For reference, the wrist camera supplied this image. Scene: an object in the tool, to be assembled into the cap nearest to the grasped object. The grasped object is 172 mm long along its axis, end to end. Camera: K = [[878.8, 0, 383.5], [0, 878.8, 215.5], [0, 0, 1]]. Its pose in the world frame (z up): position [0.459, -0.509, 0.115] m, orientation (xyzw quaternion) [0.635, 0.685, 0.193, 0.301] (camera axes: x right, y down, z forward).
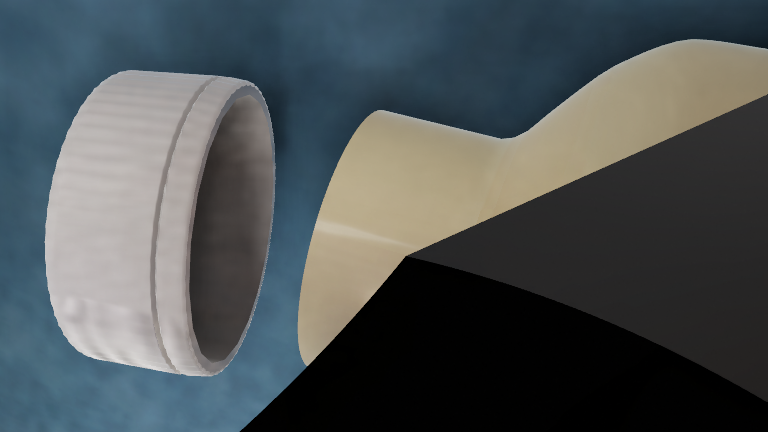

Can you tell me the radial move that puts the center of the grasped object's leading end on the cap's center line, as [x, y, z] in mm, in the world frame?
[2.7, 0.0, -2.2]

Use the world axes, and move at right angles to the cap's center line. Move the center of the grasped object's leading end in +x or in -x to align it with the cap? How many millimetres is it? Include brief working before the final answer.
Move down in the image ≈ 0.5 mm, along [0.73, 0.00, 0.69]
Move away from the camera ≈ 3.4 mm, along [0.69, 0.00, -0.73]
x: 0.5 × 0.73 + 3.4 × 0.69 = 2.7 mm
Answer: +x, 2.7 mm

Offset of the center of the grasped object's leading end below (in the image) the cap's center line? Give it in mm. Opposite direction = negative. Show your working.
Leading end at (351, 239), cap at (236, 229)
Gap along the axis ≈ 16.6 mm
Pushed straight in, it lands at (230, 224)
Its miss has a component of 3.4 px up in the image
Scale that way ≈ 7.38 px/mm
Offset = 3.4 / 7.38 = 0.5 mm
Answer: -0.5

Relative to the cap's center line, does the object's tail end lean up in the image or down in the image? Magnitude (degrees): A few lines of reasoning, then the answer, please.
Leading end at (351, 239)
10 mm back along its center line: (424, 260)
If it were straight, that would be at (427, 249)
The difference has a component of 11.2 px down in the image
At about 7.73 px/mm, that's 11.2 / 7.73 = 1.4 mm
Its tail end leans asin(1.4 / 10) = 8° that way, so its leading end points up in the image
Answer: Down, 8 degrees

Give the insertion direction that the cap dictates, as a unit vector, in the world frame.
[0.00, -1.00, 0.00]

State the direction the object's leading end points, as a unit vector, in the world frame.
[-0.03, -0.98, -0.18]

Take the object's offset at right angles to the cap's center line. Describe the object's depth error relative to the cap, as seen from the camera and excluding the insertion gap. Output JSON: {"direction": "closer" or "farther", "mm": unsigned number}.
{"direction": "closer", "mm": 3.4}

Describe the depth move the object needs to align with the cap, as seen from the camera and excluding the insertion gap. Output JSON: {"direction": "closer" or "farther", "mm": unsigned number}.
{"direction": "farther", "mm": 3.4}

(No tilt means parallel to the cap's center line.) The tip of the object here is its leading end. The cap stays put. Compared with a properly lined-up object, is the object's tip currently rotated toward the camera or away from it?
The tip is rotated 6° away from the camera.

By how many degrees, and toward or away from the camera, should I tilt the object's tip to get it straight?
6 degrees, toward the camera.

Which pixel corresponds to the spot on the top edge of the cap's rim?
(254, 96)

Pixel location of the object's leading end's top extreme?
(386, 112)

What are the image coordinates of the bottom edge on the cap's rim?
(219, 363)

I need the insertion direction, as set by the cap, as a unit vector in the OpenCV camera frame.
[-0.99, -0.12, 0.12]

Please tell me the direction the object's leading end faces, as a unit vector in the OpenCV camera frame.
[-0.94, -0.26, 0.23]

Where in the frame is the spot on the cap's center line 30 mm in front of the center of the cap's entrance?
(454, 256)

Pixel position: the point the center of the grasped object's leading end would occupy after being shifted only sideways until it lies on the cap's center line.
(355, 243)
